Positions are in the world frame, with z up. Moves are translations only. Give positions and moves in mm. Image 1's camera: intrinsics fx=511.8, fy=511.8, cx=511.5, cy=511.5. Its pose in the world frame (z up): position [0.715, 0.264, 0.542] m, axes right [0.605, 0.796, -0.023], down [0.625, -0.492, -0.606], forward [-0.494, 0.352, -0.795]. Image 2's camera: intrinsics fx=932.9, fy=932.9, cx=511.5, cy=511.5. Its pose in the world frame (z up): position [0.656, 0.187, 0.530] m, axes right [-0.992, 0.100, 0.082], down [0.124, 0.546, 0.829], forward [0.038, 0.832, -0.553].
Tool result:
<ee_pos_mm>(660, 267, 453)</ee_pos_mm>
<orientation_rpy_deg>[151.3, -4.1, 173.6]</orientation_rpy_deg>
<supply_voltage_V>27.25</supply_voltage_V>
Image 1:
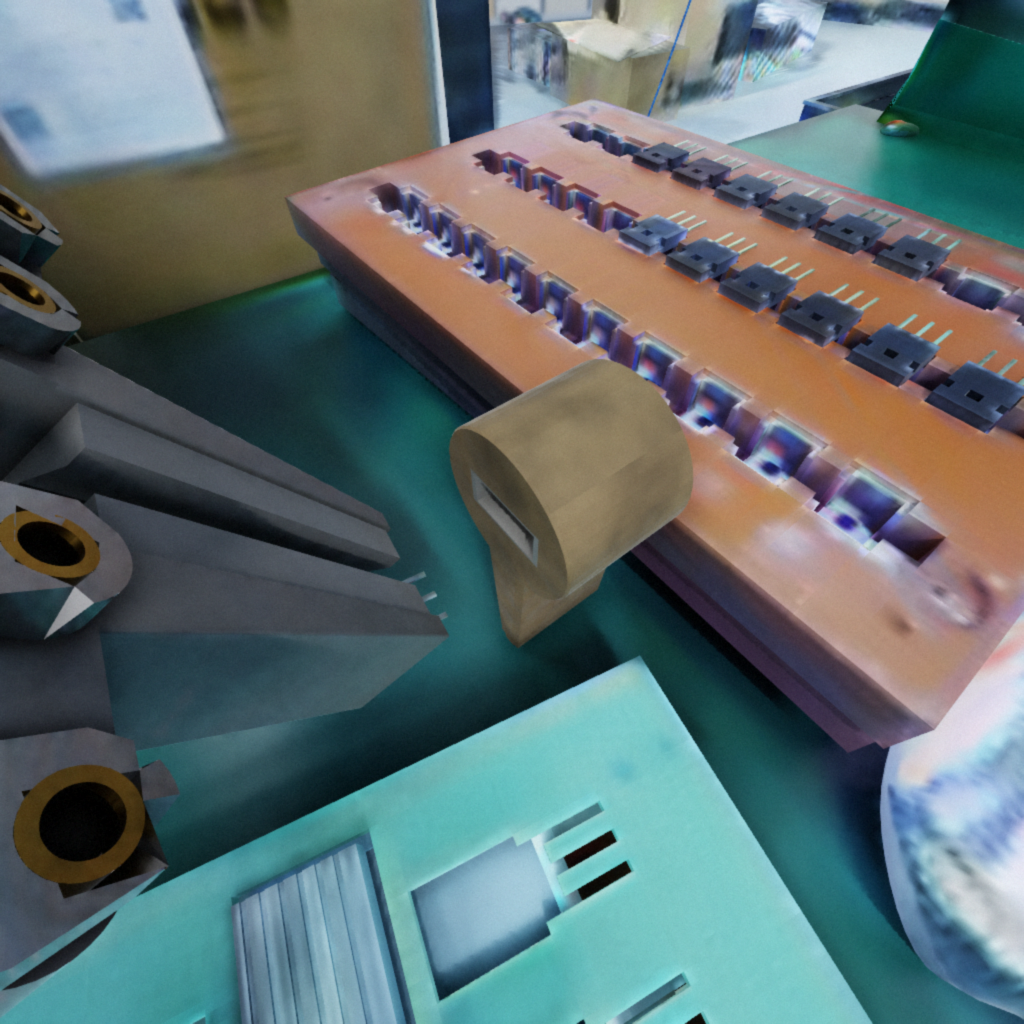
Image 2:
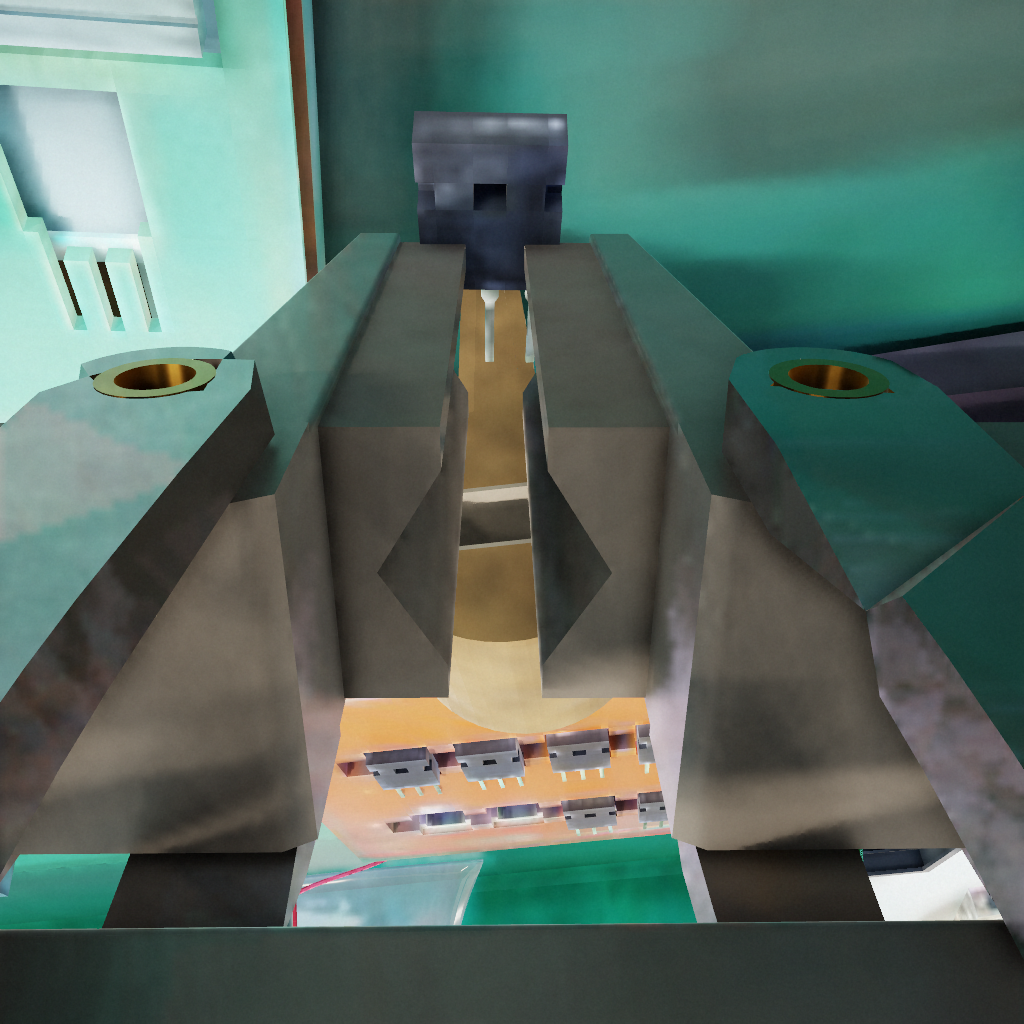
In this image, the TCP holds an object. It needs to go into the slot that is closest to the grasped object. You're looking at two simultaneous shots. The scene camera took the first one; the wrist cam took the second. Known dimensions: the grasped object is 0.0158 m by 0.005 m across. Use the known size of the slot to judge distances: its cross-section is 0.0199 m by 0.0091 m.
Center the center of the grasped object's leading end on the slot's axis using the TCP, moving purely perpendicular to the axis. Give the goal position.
(661, 267, 466)
